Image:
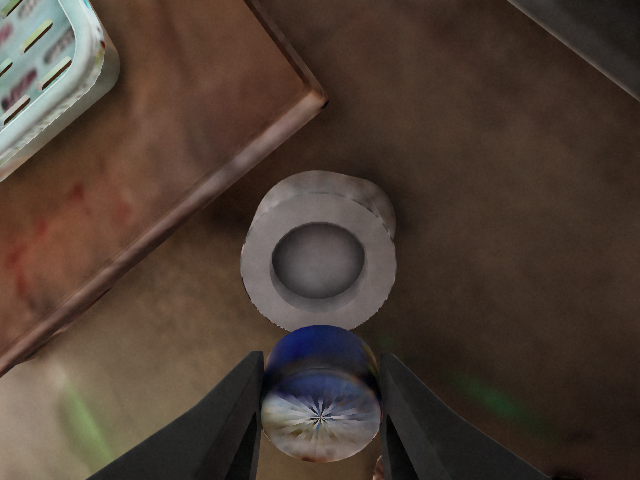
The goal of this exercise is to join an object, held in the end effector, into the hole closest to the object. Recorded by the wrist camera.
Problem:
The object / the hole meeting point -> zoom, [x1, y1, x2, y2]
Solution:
[210, 160, 510, 460]
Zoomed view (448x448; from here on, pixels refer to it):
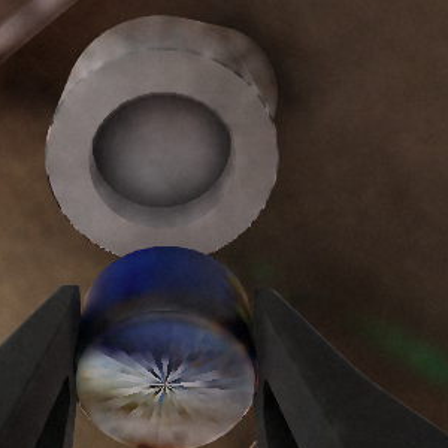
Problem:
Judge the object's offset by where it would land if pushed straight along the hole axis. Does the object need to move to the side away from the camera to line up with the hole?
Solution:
No
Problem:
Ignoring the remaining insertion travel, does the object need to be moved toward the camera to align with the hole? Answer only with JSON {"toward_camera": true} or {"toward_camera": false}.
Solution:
{"toward_camera": true}
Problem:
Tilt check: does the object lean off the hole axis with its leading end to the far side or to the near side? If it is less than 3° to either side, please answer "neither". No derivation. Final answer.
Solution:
neither
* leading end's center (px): [165, 318]
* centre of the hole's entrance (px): [162, 162]
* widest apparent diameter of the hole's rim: 147 px
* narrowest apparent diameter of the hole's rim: 135 px
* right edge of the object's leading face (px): [250, 316]
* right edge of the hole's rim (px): [236, 159]
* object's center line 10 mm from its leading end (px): [165, 357]
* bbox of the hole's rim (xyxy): [88, 92, 236, 227]
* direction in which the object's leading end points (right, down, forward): [0.00, -0.36, 0.93]
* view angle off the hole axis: 23°
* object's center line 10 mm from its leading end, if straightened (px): [167, 356]
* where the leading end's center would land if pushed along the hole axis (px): [162, 236]
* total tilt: 2°
